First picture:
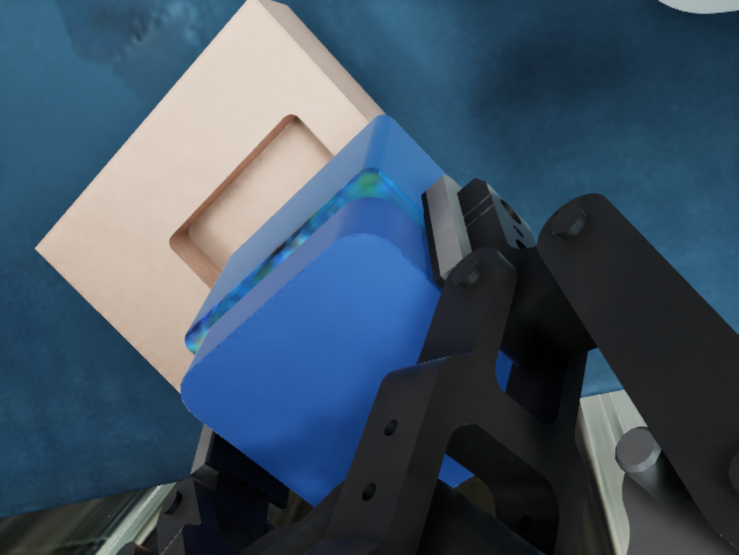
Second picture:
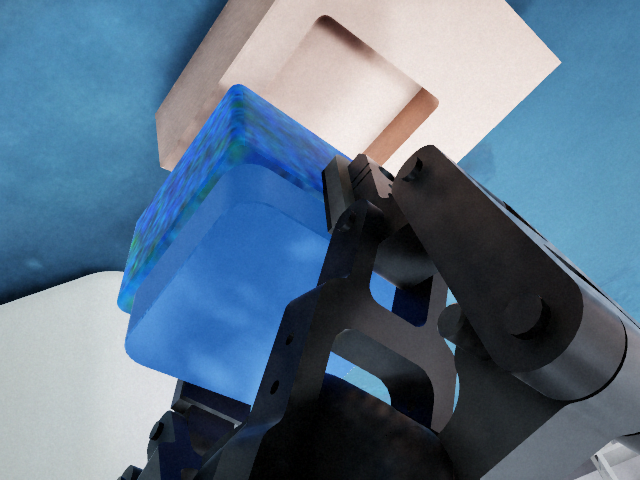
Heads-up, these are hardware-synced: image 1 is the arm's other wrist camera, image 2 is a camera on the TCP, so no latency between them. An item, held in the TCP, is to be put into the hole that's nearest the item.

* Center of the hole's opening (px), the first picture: [293, 250]
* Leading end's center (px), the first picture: [381, 267]
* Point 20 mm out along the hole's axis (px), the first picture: [275, 267]
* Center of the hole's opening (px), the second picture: [332, 127]
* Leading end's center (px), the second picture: [261, 204]
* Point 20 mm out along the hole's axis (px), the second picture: [347, 158]
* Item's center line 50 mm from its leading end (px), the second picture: [270, 298]
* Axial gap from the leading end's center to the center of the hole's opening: 28 mm
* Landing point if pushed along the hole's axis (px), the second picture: [248, 156]
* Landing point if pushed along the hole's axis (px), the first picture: [395, 243]
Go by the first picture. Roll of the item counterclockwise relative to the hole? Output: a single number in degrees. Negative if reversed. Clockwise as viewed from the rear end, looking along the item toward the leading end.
-0.7
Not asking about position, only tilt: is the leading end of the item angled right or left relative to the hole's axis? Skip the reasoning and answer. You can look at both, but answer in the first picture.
Left
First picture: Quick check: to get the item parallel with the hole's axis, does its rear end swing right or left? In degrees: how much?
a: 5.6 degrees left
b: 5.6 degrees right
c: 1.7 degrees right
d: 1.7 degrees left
a
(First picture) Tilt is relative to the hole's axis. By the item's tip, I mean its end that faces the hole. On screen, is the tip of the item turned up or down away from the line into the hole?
up
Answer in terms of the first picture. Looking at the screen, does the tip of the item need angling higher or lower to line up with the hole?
Lower
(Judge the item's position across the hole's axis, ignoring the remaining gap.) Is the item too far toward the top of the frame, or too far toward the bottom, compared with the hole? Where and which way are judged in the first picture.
Too far toward the top
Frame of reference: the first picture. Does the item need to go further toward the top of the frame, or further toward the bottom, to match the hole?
Further toward the bottom
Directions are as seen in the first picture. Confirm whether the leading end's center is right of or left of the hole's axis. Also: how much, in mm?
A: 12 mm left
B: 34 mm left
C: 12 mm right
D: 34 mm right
D
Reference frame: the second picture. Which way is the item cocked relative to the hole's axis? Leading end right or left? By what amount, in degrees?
Right, 3.8 degrees
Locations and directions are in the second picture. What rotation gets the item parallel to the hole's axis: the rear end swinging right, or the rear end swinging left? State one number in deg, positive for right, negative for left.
3.8
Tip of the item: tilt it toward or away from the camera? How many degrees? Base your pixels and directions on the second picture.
Toward, 12.2°
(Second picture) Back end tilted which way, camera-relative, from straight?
Toward the camera.
